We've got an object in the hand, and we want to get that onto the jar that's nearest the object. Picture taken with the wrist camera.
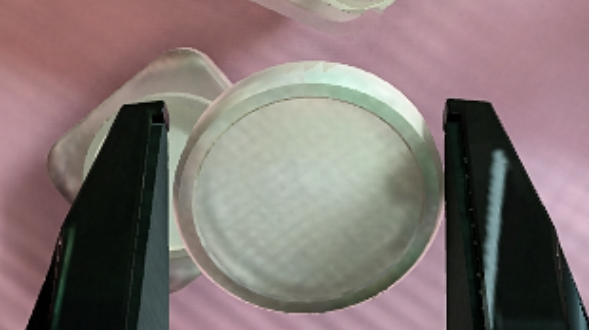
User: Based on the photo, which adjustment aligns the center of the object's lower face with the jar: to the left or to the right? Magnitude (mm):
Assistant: Left, 21.1 mm

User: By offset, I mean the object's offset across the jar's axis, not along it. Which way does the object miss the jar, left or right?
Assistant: right

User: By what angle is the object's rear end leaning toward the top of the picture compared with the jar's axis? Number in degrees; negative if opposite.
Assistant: -14

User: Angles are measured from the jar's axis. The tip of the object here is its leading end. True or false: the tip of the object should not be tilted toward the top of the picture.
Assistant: True

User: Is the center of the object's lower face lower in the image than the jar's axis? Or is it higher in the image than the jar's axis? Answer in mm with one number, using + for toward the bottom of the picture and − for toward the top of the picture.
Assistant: -3.8

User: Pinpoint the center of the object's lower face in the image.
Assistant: (308,181)

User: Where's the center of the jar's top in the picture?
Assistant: (166,177)

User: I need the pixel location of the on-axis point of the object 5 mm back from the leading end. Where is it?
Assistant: (308,197)

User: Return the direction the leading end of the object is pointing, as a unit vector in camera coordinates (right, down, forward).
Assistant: [0.07, -0.32, 0.94]

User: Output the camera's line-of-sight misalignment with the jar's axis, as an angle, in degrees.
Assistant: 10 degrees

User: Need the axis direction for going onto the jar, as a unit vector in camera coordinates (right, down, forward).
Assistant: [0.08, -0.08, 0.99]

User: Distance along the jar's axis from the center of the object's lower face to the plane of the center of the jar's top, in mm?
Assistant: Can't tell exactly when looking along the axis: roughly 28 to 45 mm. A side view would help.

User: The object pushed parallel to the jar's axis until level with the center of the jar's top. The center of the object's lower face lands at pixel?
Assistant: (309,153)

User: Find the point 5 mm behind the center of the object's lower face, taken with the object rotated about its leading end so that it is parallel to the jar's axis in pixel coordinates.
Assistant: (308,187)
